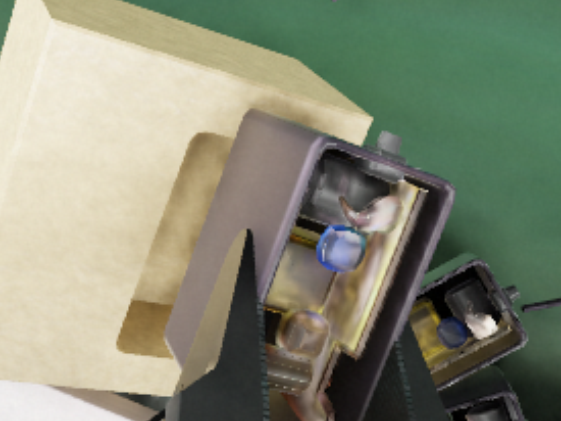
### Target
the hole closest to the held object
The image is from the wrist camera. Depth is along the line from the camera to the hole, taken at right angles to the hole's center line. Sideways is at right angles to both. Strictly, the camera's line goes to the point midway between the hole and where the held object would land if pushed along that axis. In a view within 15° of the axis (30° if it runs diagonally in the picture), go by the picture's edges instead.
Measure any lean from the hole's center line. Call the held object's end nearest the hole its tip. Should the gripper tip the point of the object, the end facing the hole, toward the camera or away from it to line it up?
Toward the camera
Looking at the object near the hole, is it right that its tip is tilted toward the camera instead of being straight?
No
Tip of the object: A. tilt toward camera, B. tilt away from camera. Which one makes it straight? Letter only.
A
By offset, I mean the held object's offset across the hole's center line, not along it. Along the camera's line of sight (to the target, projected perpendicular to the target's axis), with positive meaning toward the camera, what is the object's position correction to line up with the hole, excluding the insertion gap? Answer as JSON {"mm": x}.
{"mm": -3}
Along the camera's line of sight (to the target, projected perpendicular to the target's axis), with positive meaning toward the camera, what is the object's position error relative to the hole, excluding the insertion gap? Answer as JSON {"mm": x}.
{"mm": 3}
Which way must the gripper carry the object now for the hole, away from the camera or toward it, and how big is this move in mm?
Away from the camera, 3 mm.
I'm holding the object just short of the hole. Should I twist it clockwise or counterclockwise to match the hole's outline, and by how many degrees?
Counterclockwise, 3 degrees.
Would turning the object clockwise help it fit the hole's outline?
No.
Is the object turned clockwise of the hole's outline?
Yes.
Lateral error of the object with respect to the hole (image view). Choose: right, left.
Right
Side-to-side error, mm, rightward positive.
10 mm
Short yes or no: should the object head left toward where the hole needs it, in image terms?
Yes
